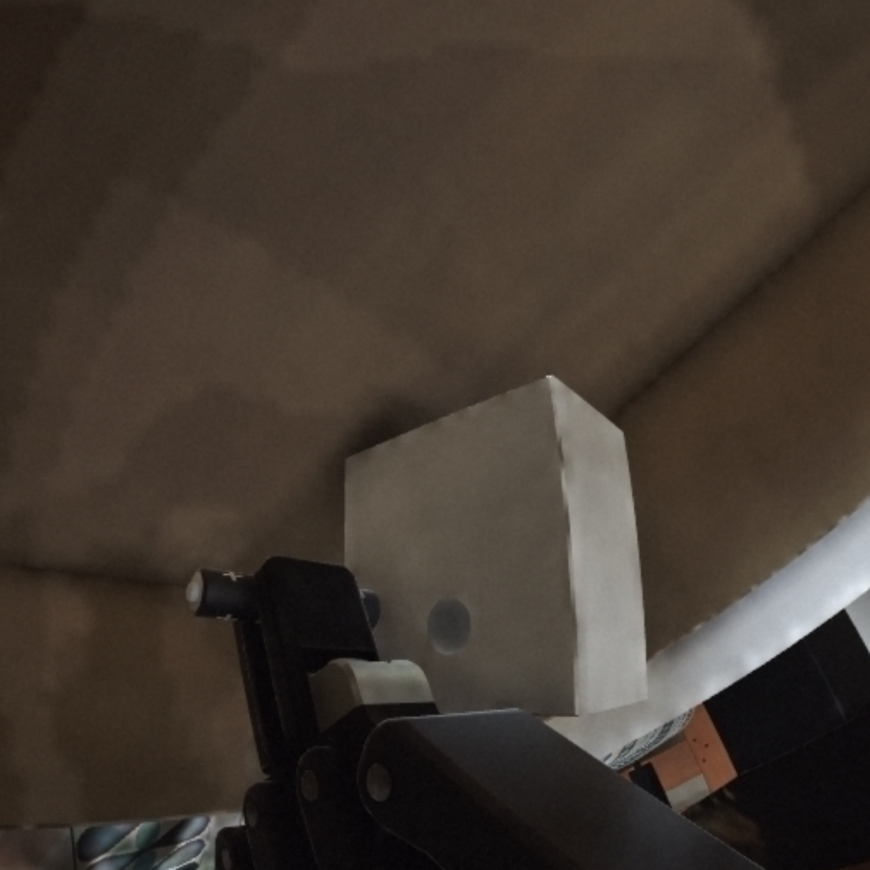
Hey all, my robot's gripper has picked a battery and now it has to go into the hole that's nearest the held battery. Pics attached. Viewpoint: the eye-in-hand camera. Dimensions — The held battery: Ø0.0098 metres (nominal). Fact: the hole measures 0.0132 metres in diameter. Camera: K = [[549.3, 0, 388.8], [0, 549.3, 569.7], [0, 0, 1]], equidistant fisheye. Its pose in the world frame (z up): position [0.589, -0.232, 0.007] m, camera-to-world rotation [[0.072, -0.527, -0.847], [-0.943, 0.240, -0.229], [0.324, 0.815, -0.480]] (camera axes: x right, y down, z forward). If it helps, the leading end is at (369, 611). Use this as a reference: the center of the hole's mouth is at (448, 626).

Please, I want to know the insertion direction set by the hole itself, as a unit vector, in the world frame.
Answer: [-0.59, -0.81, 0.00]
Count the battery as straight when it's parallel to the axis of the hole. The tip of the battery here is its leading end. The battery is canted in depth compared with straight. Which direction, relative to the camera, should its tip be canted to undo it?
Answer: Away from the camera
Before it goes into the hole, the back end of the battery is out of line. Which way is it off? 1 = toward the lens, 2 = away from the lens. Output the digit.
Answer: 2
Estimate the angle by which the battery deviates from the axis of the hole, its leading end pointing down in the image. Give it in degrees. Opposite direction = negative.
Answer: +0.7
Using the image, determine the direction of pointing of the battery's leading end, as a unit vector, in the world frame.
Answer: [-0.54, -0.84, 0.06]
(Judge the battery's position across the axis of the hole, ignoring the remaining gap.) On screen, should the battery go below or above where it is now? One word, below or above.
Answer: below
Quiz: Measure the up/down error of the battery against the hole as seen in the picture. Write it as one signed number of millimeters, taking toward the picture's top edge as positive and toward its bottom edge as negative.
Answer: +2.0 mm
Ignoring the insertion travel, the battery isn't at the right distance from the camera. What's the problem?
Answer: It's too far from the camera.
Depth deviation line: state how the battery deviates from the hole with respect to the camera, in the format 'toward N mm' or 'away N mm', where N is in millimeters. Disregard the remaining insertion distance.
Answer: away 13.0 mm
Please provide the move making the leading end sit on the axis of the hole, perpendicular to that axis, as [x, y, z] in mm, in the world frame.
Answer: [7.7, -5.6, 9.0]
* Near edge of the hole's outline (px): (470, 628)
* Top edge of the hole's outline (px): (450, 597)
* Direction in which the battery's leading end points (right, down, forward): [0.77, 0.13, 0.62]
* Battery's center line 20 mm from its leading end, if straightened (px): (298, 604)
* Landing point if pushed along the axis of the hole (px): (409, 614)
